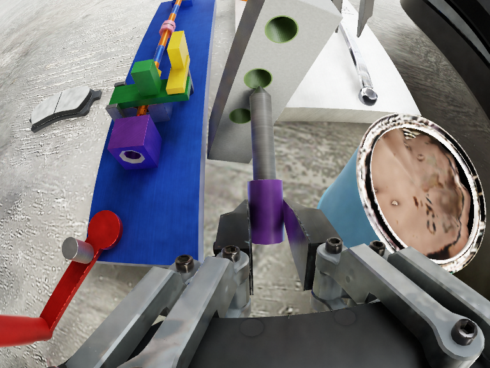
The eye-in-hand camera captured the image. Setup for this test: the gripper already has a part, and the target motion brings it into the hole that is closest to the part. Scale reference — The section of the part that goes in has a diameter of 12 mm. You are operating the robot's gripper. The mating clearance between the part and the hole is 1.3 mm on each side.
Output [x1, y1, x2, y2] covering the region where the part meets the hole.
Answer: [190, 50, 310, 170]
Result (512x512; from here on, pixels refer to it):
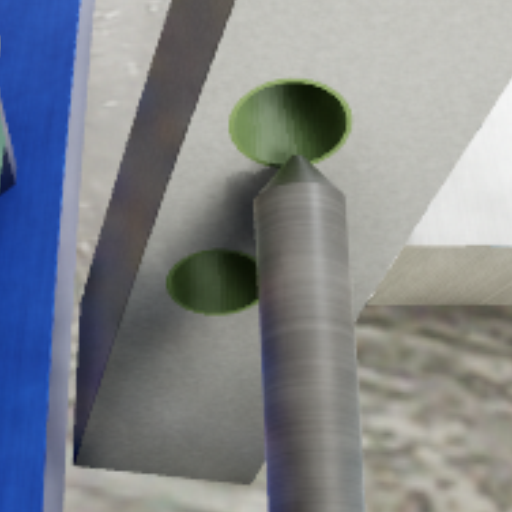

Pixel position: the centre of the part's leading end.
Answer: [297, 157]

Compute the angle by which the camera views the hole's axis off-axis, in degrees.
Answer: 41.8°

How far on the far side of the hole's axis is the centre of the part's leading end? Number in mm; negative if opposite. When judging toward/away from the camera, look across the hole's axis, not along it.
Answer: 5.7

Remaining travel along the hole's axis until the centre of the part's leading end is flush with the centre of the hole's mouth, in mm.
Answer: 0.4 mm

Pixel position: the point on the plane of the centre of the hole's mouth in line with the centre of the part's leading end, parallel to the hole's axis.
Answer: [296, 156]

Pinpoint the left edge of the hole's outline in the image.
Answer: [234, 130]

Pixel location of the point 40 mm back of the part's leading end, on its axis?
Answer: [313, 452]

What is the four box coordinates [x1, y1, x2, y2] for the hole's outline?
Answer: [233, 82, 347, 164]

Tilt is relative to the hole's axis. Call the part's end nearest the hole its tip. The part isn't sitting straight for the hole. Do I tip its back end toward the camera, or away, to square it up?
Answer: Toward

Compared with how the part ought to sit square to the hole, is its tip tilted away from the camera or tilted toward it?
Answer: Toward it

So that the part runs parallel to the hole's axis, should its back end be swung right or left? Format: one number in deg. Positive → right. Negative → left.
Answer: 2.3

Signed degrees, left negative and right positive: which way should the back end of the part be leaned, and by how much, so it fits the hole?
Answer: +2.3°

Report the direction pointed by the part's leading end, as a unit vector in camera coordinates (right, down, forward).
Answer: [-0.04, -1.00, 0.06]
